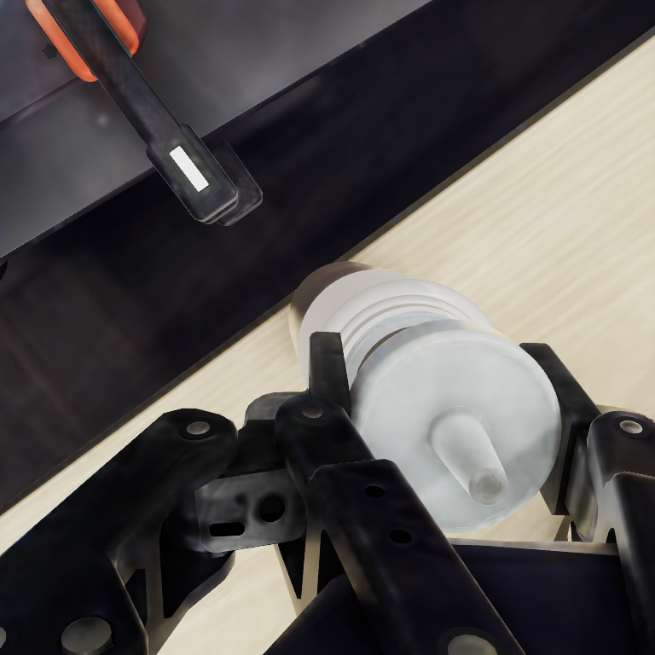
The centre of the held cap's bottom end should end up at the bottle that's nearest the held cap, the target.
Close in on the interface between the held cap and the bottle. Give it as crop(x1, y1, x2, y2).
crop(270, 250, 610, 590)
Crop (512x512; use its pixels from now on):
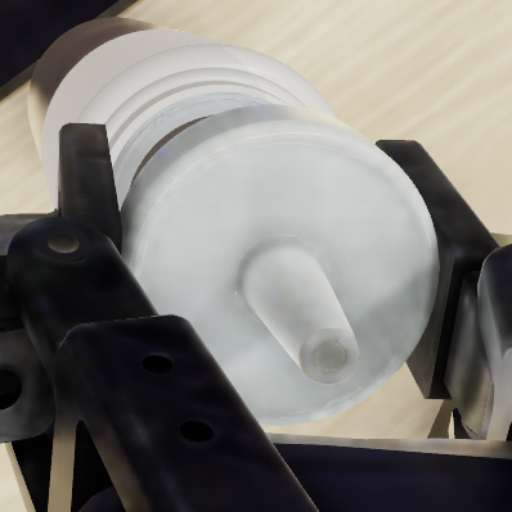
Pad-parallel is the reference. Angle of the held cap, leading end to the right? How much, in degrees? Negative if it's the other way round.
0
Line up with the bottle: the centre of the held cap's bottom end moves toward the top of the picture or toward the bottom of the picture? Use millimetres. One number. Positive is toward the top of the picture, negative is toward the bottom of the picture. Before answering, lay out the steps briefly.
Leading end at x=264, y=252, bottle at x=227, y=214
Gap along the axis ≈ 18.2 mm
Pushed straight on, it lands at x=234, y=222
Its miss has a component of 7.9 px toward the bottom of the picture
Scale that way ≈ 6.66 px/mm
Offset = 7.9 / 6.66 = 1.2 mm
Answer: 1.2
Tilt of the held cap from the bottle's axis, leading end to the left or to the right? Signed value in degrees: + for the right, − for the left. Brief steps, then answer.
Leading end at x=264, y=252
30 mm back along its center line: x=322, y=341
If it were straight, that would be at x=334, y=322
The difference has a component of 10.9 px to the left
At about 9.33 px/mm, that's 10.9 / 9.33 = 1.2 mm
Its tail end leans asin(1.2 / 30) = 2° that way, so its leading end points to the right
Answer: 2
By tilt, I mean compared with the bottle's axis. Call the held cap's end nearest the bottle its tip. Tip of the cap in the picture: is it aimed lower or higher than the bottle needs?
higher
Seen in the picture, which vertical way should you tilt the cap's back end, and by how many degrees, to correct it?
Up, 4°
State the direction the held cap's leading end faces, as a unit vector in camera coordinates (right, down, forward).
[-0.05, -0.19, 0.98]
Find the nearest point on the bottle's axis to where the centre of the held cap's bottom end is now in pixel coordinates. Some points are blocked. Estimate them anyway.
x=256, y=243
